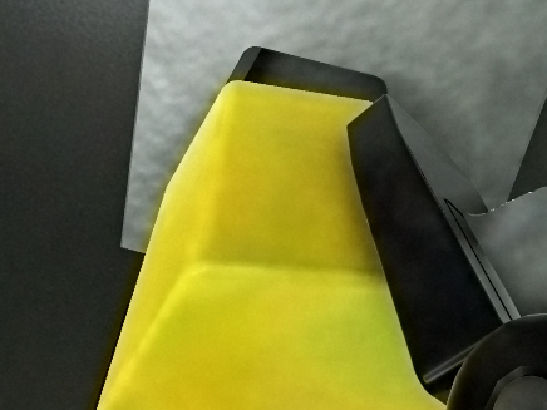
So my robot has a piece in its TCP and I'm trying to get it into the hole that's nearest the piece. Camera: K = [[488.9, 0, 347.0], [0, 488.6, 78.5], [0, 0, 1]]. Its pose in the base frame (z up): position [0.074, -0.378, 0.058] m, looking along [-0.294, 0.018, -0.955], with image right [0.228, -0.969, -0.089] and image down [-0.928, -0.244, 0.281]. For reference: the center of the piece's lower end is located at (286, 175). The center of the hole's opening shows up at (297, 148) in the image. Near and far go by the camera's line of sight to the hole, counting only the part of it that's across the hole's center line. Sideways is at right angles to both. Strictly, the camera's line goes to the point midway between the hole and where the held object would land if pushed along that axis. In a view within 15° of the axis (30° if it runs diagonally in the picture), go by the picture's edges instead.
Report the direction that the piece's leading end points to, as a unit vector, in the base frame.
[0.10, 0.25, -0.96]
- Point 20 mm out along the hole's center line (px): (274, 198)
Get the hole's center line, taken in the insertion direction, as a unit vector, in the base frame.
[0.00, 0.00, -1.00]
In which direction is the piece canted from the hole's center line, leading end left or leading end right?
Left
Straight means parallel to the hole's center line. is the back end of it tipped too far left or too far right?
right
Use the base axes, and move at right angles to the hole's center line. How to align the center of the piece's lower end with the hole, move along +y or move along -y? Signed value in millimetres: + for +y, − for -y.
0
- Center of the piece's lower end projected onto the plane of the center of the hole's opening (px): (298, 147)
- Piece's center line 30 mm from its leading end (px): (291, 318)
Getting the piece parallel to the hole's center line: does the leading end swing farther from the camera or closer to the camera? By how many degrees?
Farther, 3°
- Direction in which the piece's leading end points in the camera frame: [-0.13, -0.43, 0.89]
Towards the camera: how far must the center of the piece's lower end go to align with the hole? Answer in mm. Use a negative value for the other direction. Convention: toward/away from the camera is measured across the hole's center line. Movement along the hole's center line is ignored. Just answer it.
0
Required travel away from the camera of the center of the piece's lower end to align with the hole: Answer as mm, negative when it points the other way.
0
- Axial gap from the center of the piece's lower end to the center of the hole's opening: 12 mm
